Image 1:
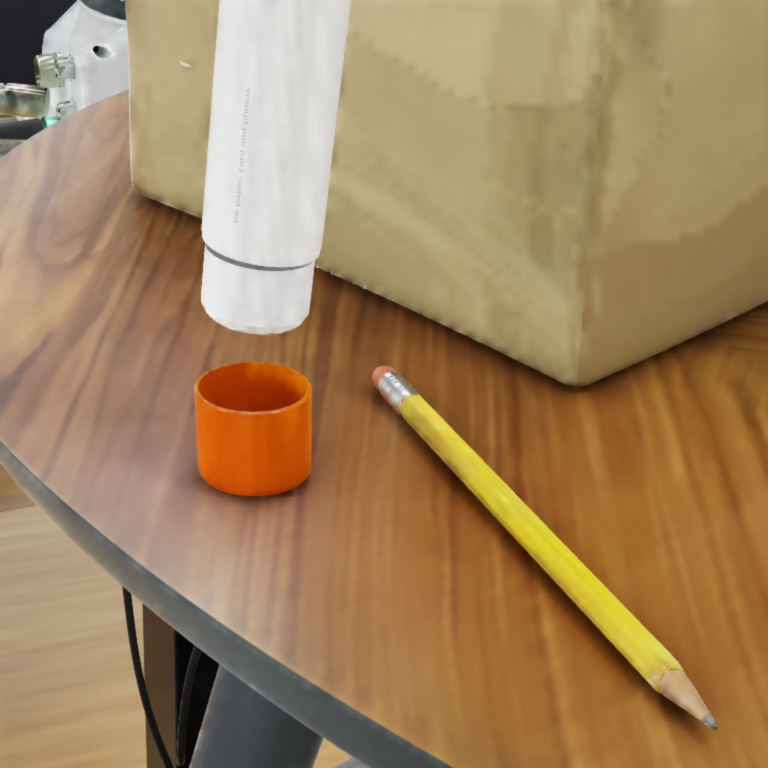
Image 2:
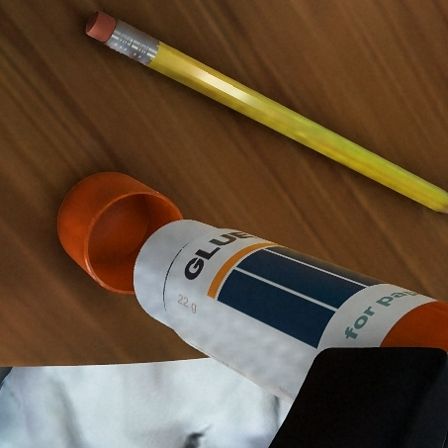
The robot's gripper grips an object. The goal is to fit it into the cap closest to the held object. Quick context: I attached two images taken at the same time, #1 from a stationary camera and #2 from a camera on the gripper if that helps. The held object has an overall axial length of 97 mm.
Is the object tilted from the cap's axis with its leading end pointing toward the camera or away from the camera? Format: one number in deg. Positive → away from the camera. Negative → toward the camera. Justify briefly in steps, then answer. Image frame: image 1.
Leading end at [254, 315]
50 mm back along its center line: [277, 103]
If it were straight, that would be at [250, 103]
The difference has a component of 1.0 px away from the camera
At about 1.45 px/mm, that's 1.0 / 1.45 = 0.7 mm
Its tail end leans asin(0.7 / 50) = 1° that way, so its leading end points toward the camera
Answer: -1
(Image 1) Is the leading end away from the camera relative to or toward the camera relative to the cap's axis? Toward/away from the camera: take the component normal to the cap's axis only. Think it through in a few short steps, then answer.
Image 1: leading end at [254, 315], cap at [252, 387]
Image 2: leading end at [175, 268], cap at [136, 242]
Let g be the gap along the axis, d the offset away from image 1's camera, and s the offset to the right in image 1
s ≈ 0.5 mm
In image 1 it looks 16.4 mm out along the axis: 0.88 g + 0.47 d = 16.4
In image 2 it looks 11.0 mm out along the axis: 0.47 g - 0.88 d + 0.1 s = 11.0
Solving: g = 19.7 mm, d = -1.9 mm
Answer: Toward
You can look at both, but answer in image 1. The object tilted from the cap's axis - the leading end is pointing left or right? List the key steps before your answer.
Leading end at [254, 315]
50 mm back along its center line: [277, 103]
If it were straight, that would be at [250, 103]
The difference has a component of 27.3 px right
At about 4.7 px/mm, that's 27.3 / 4.7 = 5.8 mm
Its tail end leans asin(5.8 / 50) = 7° that way, so its leading end points left
Answer: Left
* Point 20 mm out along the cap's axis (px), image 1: [251, 310]
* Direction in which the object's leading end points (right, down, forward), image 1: [-0.14, 0.89, 0.44]
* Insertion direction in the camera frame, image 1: [-0.02, 0.88, 0.47]
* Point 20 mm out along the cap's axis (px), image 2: [169, 266]
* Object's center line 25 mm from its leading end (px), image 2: [233, 292]
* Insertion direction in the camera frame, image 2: [-0.47, -0.20, 0.86]
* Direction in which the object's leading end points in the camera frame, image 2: [-0.54, -0.10, 0.84]
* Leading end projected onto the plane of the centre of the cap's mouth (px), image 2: [142, 245]
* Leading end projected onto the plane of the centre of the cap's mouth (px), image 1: [255, 391]
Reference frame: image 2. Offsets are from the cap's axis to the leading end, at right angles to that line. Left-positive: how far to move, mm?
1.7 mm
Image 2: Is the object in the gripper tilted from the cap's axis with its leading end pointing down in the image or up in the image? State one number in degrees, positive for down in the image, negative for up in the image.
5
